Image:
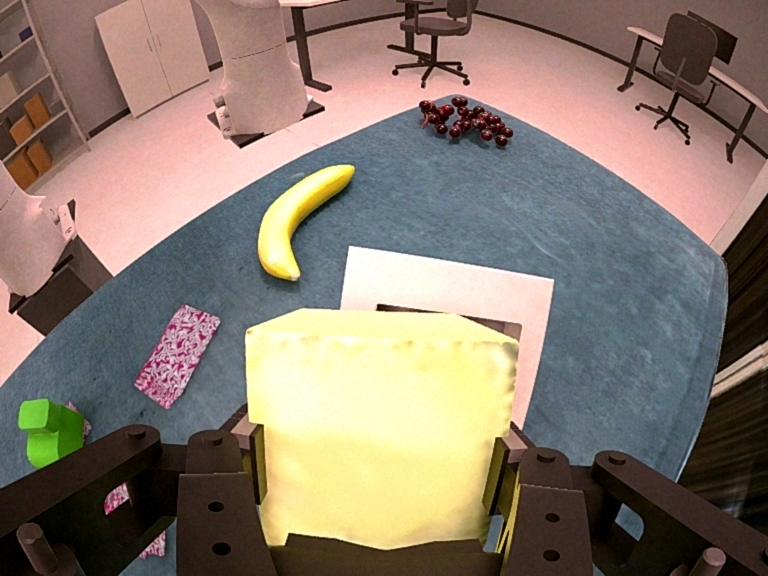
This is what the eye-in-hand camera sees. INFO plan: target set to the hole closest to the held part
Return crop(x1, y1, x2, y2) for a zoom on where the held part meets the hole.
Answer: crop(160, 106, 630, 576)
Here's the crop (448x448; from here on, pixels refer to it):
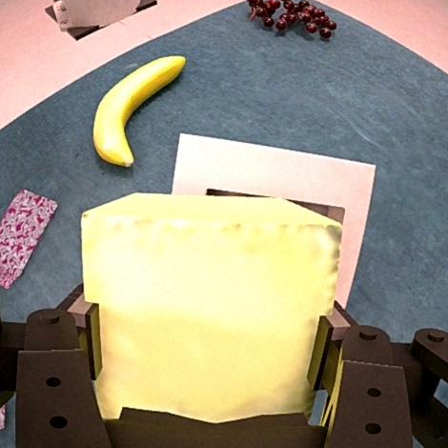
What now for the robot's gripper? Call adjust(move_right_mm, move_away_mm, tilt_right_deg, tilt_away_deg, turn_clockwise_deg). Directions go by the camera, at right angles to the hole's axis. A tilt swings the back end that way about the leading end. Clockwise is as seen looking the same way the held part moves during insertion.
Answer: adjust(29.5, 6.6, -3, 1, 6)
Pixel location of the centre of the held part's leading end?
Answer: [205, 268]
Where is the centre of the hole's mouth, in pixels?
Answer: [265, 267]
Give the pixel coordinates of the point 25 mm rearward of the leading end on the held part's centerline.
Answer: [205, 287]
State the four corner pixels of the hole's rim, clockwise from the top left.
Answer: [205, 186], [346, 207], [315, 333], [186, 319]
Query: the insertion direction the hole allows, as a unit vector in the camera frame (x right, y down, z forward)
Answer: [0.03, -0.05, 1.00]
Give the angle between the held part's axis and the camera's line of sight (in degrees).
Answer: 18.2
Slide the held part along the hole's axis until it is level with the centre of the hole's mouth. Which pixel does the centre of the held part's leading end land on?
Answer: [206, 262]
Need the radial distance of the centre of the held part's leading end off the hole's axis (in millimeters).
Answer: 30.2
